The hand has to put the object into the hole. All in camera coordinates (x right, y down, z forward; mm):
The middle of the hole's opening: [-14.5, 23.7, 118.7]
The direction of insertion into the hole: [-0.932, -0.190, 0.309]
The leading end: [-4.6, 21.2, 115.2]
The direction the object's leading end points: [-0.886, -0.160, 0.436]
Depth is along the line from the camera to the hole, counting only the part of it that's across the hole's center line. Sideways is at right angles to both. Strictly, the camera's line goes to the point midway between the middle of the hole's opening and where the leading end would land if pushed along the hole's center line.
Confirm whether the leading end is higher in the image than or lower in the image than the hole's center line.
higher

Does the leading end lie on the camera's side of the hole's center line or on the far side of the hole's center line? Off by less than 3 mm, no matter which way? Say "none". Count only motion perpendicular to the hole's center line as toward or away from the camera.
none

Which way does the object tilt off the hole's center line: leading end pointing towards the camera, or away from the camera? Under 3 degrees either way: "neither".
away
